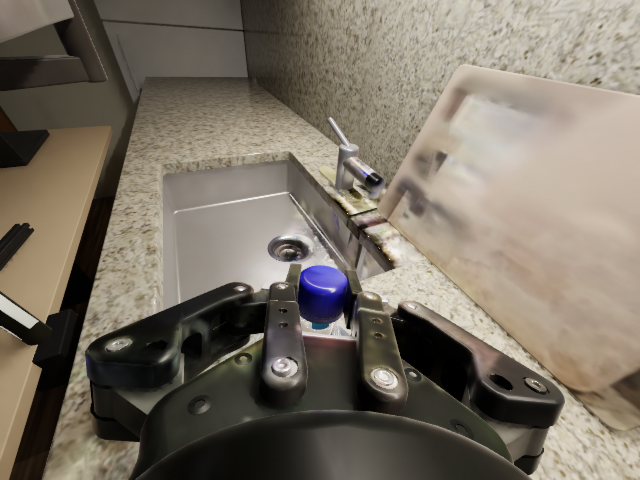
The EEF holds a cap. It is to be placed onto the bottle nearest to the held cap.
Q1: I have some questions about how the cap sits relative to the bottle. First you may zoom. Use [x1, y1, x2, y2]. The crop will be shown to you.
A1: [270, 260, 370, 360]
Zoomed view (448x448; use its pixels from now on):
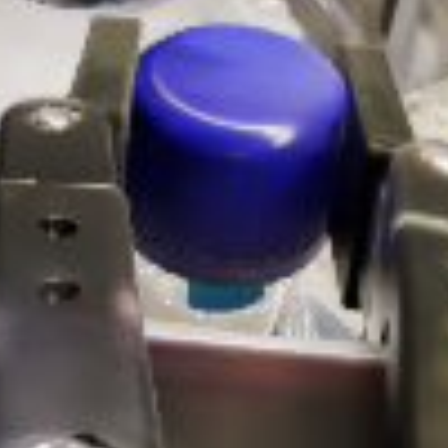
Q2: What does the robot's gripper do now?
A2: Tilt the cap's top 16 degrees towards the camera, pivoting on its bottom. Move the cap 1.8 mm towards the camera. Then slide it straight on.
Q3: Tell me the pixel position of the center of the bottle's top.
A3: x=215, y=242
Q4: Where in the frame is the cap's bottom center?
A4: x=224, y=209
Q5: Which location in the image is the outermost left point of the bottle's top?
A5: x=128, y=231
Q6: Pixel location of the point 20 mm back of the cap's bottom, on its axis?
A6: x=236, y=93
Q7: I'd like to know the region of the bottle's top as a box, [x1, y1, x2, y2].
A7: [127, 169, 302, 325]
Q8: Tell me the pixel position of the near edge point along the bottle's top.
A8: x=205, y=324
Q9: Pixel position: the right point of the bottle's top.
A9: x=302, y=254
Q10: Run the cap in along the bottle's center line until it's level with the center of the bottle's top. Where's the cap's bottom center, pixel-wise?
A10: x=221, y=232
